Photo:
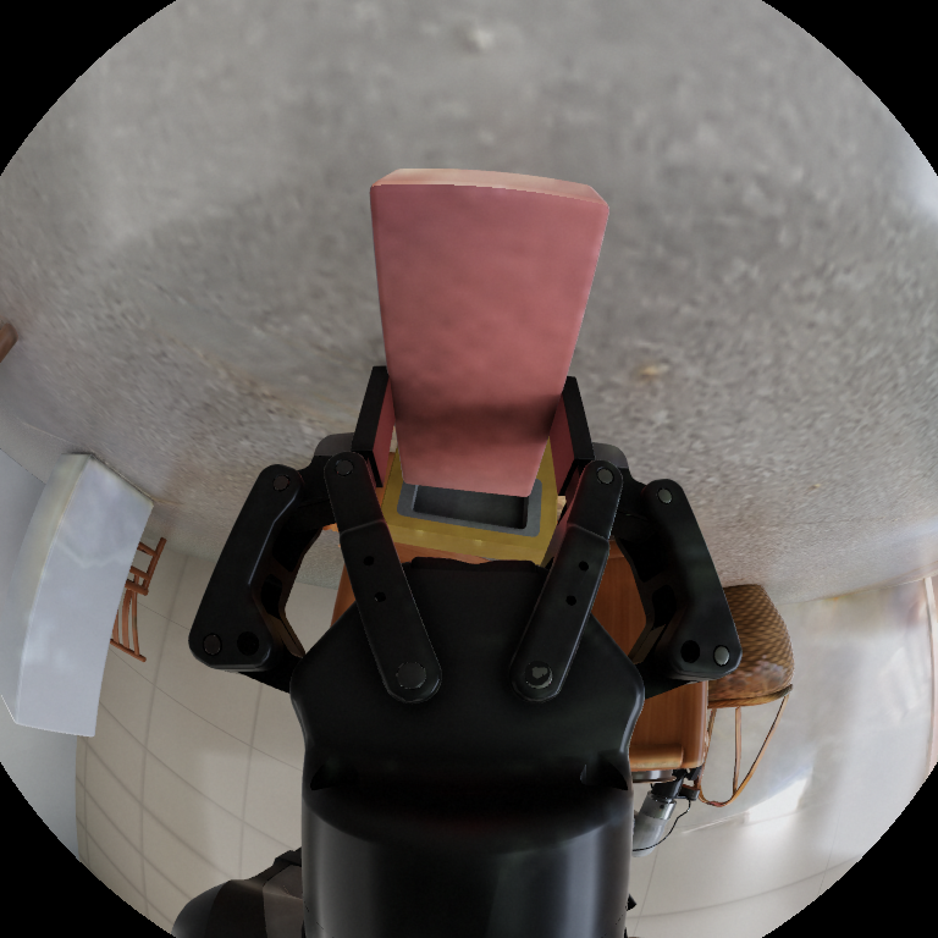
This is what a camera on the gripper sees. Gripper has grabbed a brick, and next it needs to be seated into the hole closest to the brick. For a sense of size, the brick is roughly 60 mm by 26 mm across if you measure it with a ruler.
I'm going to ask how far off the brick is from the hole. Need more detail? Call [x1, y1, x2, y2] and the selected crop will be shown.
[260, 0, 800, 540]
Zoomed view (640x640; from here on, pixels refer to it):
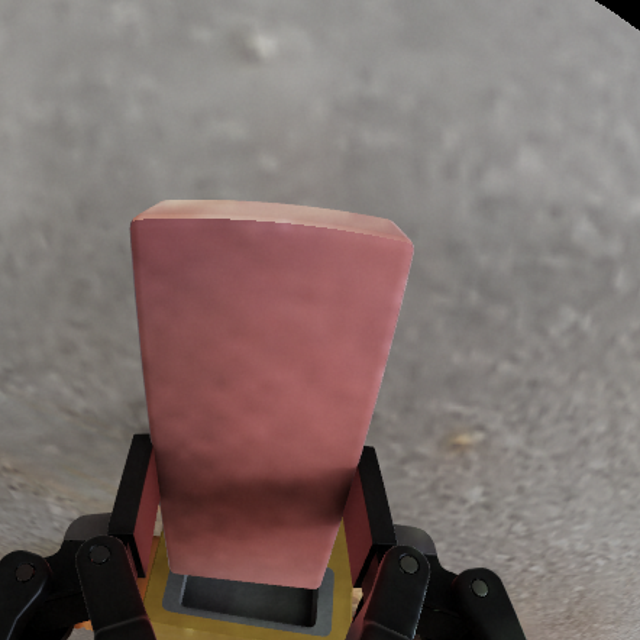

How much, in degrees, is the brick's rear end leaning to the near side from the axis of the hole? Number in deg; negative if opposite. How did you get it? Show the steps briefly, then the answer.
If it were straight, the brick would be seen about 30° from end-on
It's seen about 36° from end-on
Its rear end leans 36 - 30 = 6° to the far side, so its leading end points to the near side
=> -6

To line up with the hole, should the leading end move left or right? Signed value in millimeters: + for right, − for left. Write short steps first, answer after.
Leading end at [247, 557], hole at [251, 588]
Gap along the axis ≈ 30.7 mm
Pushed straight in, it lands at [240, 590]
Its miss has a component of 10.2 px left
Scale that way ≈ 2.14 px/mm
Offset = 10.2 / 2.14 = 4.8 mm
=> 4.8

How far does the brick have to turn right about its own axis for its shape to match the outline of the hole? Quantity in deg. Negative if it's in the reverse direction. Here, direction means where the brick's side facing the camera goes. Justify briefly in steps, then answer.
Across its leading end, its midline runs from [175, 550] to [319, 565]
Matched to the hole, that would run from [176, 548] to [319, 567]
So it's rolled about 1° right
=> -1

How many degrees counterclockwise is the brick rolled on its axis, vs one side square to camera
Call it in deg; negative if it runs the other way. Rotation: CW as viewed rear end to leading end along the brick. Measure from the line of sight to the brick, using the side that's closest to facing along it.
-2

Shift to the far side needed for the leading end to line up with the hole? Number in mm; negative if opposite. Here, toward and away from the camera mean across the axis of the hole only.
2.2

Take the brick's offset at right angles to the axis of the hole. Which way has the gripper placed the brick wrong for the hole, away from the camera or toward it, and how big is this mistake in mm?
Toward the camera, 2.2 mm.
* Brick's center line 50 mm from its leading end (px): [254, 466]
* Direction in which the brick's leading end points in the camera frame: [-0.05, 0.59, 0.80]
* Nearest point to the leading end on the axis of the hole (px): [259, 556]
